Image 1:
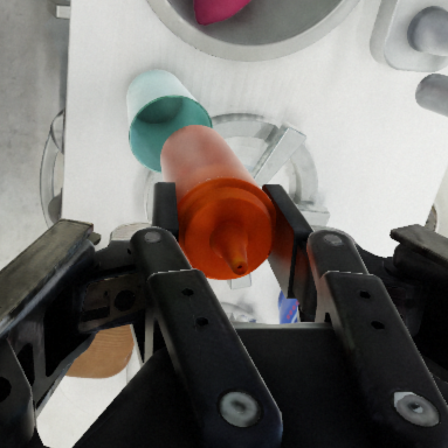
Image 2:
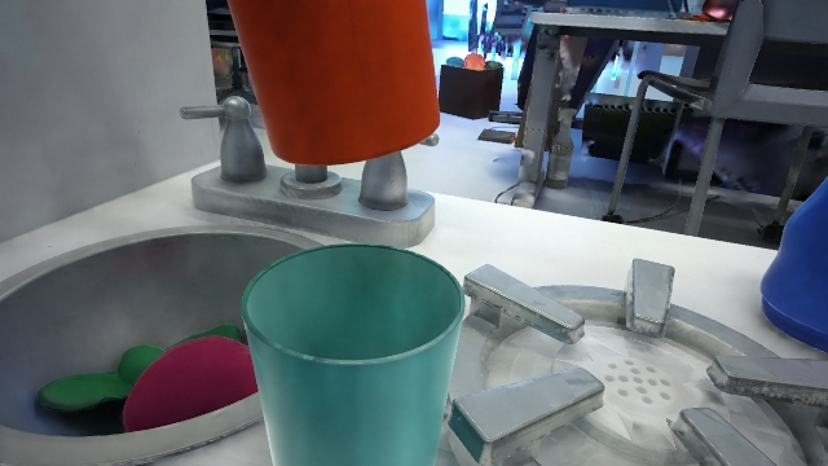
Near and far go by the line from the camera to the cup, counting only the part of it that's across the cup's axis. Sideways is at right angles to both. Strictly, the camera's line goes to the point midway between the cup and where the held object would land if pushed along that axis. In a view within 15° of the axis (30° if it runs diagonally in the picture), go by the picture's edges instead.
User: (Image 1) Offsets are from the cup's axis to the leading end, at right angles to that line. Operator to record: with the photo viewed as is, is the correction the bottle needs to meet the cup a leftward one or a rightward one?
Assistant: Leftward
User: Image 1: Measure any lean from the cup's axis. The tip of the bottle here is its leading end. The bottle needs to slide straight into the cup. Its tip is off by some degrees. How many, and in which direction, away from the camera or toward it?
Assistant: 11 degrees, away from the camera.
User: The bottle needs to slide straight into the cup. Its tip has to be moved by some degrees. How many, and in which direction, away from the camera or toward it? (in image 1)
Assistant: 11 degrees, toward the camera.
